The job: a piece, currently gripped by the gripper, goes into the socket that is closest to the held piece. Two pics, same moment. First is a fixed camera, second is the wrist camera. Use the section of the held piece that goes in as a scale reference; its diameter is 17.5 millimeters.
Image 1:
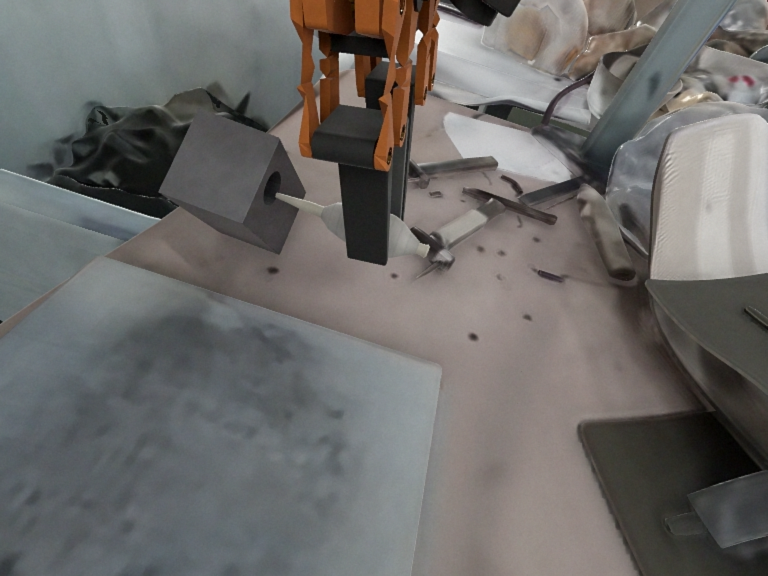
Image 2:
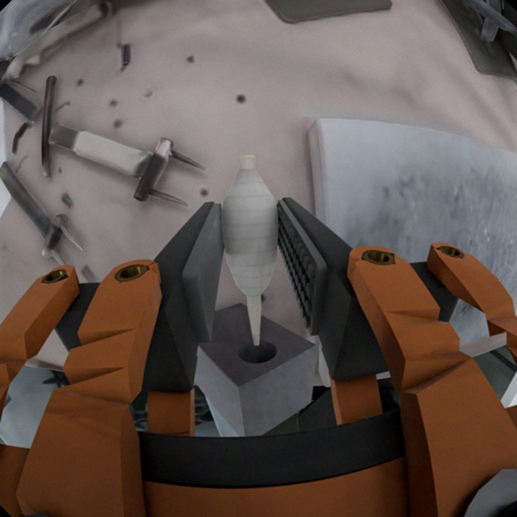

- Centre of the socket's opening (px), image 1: [272, 189]
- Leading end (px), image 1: [276, 195]
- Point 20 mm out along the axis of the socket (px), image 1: [306, 201]
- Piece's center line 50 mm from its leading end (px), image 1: [360, 226]
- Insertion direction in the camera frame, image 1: [-0.94, -0.35, 0.03]
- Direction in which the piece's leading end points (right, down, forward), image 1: [-0.93, -0.35, 0.02]
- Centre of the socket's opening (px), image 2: [257, 351]
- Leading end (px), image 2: [256, 344]
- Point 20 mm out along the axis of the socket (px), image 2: [255, 317]
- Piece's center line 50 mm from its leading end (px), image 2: [251, 247]
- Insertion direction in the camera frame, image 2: [0.04, 0.97, 0.26]
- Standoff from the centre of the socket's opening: 2.5 mm
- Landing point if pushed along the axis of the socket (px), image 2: [256, 347]
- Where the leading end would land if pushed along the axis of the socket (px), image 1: [272, 193]

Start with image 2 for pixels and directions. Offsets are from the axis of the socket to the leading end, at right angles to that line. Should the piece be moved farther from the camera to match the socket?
No

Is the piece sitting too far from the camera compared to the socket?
Yes

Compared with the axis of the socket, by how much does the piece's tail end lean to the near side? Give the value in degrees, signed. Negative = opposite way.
0

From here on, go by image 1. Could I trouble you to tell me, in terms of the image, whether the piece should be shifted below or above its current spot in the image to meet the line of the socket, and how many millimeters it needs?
Above, 2.2 mm

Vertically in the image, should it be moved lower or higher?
Higher

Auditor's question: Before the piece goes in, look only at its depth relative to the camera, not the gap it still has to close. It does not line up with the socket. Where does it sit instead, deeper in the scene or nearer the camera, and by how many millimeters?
Deeper in the scene, 2.0 mm
